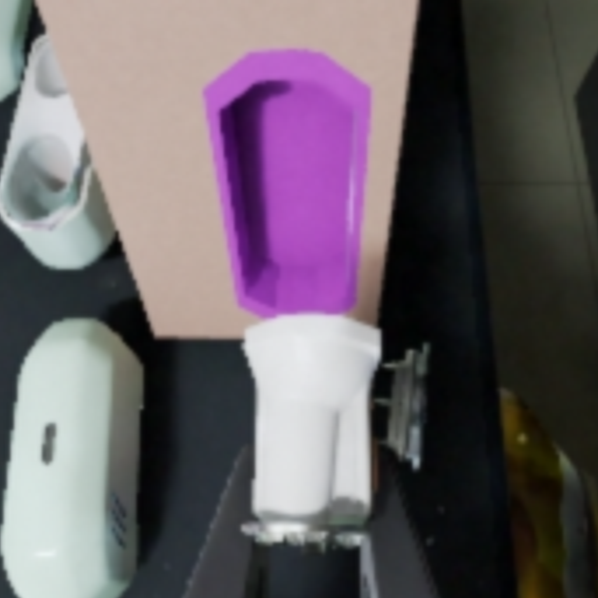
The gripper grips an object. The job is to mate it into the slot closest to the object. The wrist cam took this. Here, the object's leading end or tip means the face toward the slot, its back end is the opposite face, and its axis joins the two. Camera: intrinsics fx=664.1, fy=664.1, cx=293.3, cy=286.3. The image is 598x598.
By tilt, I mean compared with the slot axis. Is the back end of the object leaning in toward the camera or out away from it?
away
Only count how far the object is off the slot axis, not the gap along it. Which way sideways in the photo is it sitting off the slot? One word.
right
